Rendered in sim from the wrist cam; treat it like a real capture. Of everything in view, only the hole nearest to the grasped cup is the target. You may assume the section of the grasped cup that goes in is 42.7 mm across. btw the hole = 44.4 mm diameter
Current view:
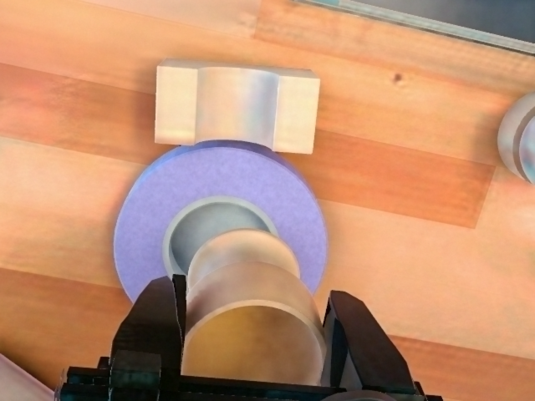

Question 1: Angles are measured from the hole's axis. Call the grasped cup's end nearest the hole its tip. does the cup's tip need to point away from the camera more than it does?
yes
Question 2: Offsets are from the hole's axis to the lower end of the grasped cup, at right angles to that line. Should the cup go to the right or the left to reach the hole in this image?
The left
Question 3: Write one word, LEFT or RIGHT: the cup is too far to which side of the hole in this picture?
RIGHT
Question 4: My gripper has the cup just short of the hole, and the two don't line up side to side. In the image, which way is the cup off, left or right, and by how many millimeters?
Right, 8.9 mm
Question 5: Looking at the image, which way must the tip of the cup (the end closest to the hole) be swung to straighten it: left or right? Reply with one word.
right
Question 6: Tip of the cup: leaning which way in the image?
Left
